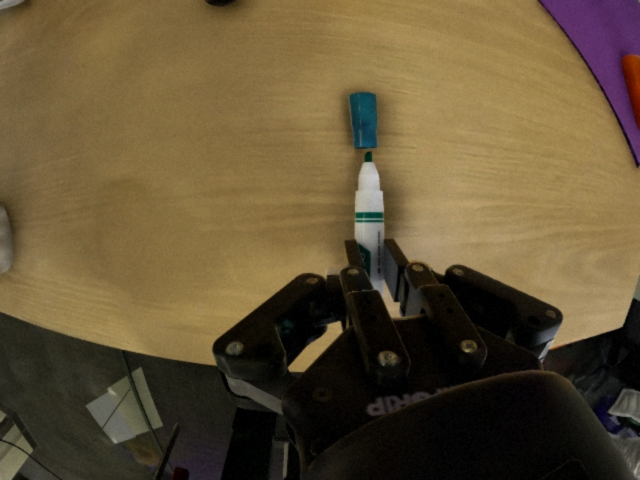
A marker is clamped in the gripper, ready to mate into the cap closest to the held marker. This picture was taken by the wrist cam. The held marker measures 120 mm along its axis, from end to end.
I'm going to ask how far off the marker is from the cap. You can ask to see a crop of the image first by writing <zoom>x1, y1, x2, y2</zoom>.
<zoom>300, 110, 400, 210</zoom>
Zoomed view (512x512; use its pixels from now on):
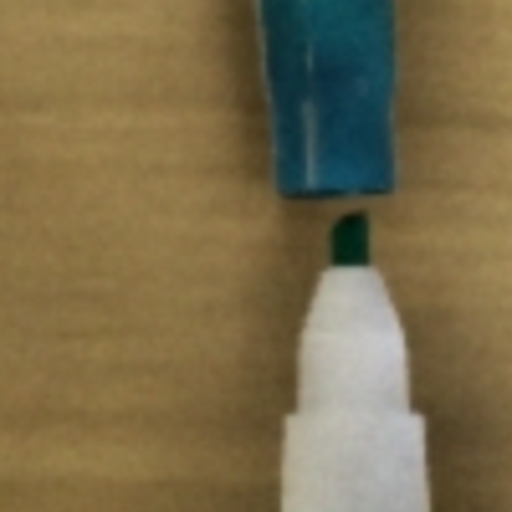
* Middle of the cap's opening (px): [336, 193]
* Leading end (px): [351, 210]
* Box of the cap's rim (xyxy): [281, 188, 391, 197]
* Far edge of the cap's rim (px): [337, 197]
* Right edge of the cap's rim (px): [391, 191]
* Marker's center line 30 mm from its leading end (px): [357, 464]
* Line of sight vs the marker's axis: 77°
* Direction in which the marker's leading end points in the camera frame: [-0.01, -1.00, -0.07]
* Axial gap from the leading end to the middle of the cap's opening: 2.2 mm
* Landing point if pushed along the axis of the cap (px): [350, 191]
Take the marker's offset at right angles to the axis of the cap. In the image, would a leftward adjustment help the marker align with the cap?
Yes
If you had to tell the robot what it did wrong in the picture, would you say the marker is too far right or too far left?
I'd say it's too far right.
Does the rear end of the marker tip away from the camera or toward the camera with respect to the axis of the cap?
Toward
